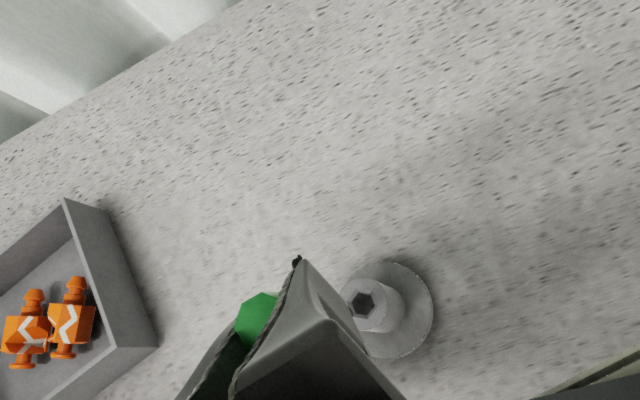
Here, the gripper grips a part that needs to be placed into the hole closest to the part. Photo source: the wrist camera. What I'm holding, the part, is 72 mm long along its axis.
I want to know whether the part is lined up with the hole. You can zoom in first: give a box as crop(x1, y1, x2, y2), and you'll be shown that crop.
crop(310, 260, 410, 360)
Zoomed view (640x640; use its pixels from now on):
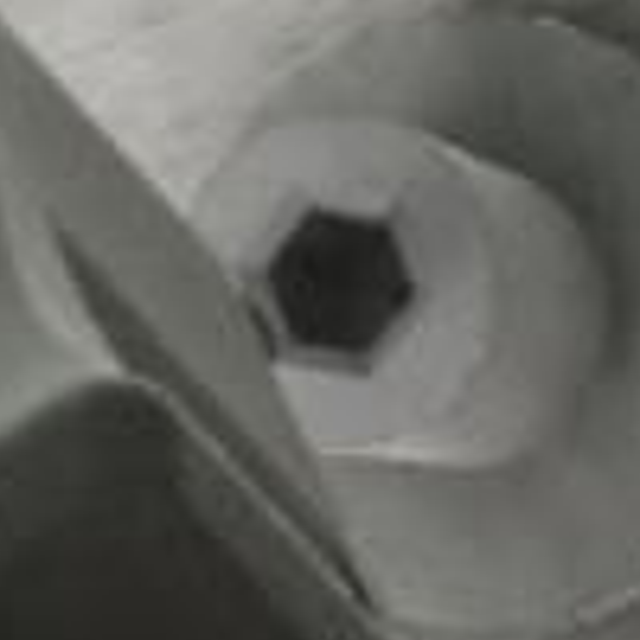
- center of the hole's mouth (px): [332, 277]
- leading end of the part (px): [256, 347]
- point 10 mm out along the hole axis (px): [285, 264]
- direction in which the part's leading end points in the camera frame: [0.37, 0.17, 0.91]
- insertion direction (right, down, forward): [0.37, 0.27, 0.89]
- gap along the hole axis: 14.4 mm
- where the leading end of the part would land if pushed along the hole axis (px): [326, 360]
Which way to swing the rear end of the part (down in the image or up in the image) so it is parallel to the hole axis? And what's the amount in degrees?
Can't tell exactly from this view: probably between 17° up and 29° down. A closer look or another angle would help.
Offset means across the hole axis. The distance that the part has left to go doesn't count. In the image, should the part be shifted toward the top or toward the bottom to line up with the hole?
Toward the top
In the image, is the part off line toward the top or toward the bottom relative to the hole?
Toward the bottom
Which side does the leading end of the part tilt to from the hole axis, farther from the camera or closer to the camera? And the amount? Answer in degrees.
Can't tell exactly from this view: probably between 18° closer and 27° farther. I'd look again from closer, or from another side.
